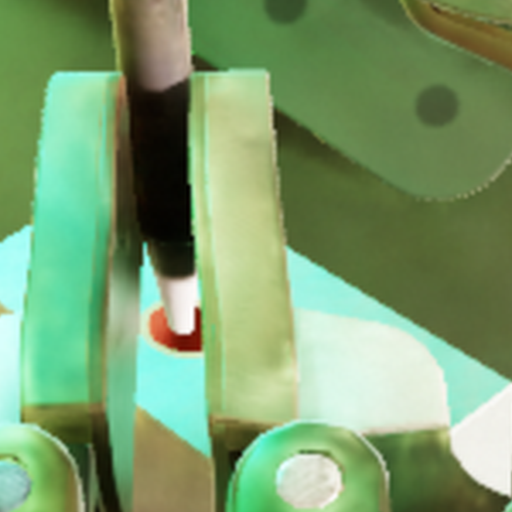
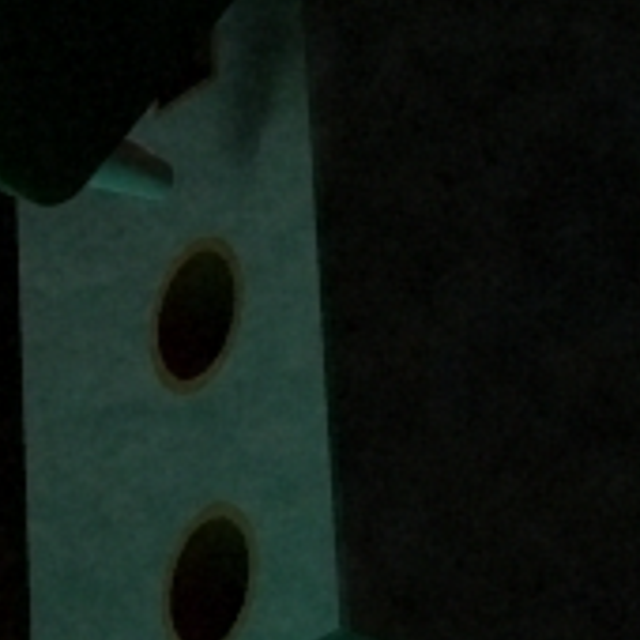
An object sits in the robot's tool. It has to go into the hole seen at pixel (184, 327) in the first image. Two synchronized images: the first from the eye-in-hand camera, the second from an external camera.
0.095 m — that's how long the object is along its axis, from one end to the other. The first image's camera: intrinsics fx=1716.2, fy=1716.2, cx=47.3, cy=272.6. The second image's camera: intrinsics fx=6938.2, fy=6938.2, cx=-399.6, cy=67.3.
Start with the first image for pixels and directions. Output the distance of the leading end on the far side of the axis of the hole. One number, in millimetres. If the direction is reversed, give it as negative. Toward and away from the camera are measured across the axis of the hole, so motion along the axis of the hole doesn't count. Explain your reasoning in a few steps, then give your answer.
The first image: leading end at (181, 327), hole at (184, 327)
The second image: leading end at (165, 181), hole at (196, 314)
Let g be the gap along the axis, d the offset away from the first image's camera, and s the offset to the right in the first image
s ≈ -0.3 mm
In the first image it looks 0.0 mm out along the axis: 0.75 g + 0.66 d = 0.0
In the second image it looks -6.9 mm across the axis (down is positive): 1.0 d + 0.03 s = -6.9
Solving: g = 6.1 mm, d = -6.9 mm
Answer: -6.9
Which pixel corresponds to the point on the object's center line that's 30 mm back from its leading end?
(155, 80)
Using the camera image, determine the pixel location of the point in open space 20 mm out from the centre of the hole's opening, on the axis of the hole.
(167, 178)
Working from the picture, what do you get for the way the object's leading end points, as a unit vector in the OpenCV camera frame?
[0.13, 0.77, 0.62]
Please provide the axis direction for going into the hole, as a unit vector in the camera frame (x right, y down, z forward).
[0.14, 0.76, 0.63]
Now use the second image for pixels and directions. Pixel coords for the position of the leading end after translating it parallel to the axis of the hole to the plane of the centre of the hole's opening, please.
(239, 212)
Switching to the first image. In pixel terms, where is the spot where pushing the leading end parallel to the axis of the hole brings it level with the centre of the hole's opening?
(186, 371)
